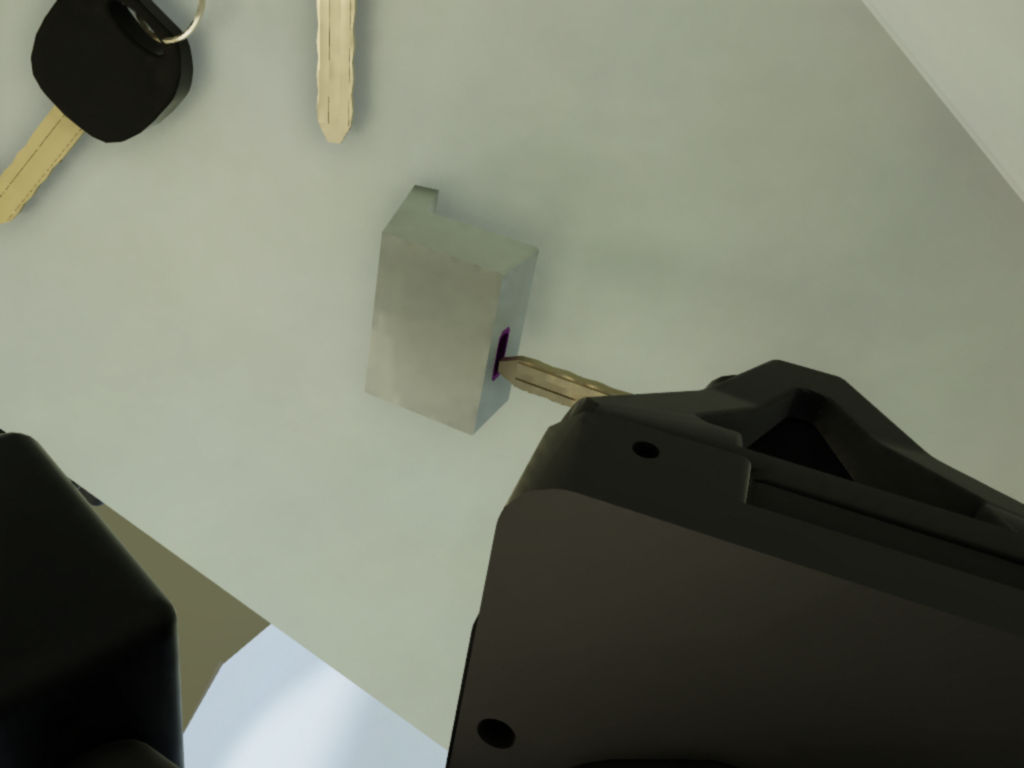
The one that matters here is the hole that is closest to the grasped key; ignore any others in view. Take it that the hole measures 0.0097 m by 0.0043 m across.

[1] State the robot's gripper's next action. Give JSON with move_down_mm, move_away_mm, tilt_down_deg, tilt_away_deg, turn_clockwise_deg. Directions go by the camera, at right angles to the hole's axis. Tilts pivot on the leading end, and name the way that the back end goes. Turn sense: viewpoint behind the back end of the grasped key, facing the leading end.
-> {"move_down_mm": -2.1, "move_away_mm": 1.9, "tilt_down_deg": 1, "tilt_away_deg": -4, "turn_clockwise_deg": 12}
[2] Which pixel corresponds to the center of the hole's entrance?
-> [500, 354]
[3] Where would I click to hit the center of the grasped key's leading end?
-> [499, 364]
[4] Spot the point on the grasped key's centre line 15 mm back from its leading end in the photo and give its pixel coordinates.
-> [567, 389]
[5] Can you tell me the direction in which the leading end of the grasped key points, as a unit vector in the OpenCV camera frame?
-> [-0.92, -0.34, 0.21]
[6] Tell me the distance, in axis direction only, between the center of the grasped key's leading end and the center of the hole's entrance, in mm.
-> 1 mm
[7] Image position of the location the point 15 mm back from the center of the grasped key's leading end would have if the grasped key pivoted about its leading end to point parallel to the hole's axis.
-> [565, 389]
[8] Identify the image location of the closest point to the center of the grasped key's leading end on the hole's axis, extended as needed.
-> [506, 356]
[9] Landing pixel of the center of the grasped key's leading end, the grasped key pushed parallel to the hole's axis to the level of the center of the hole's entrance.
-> [494, 362]
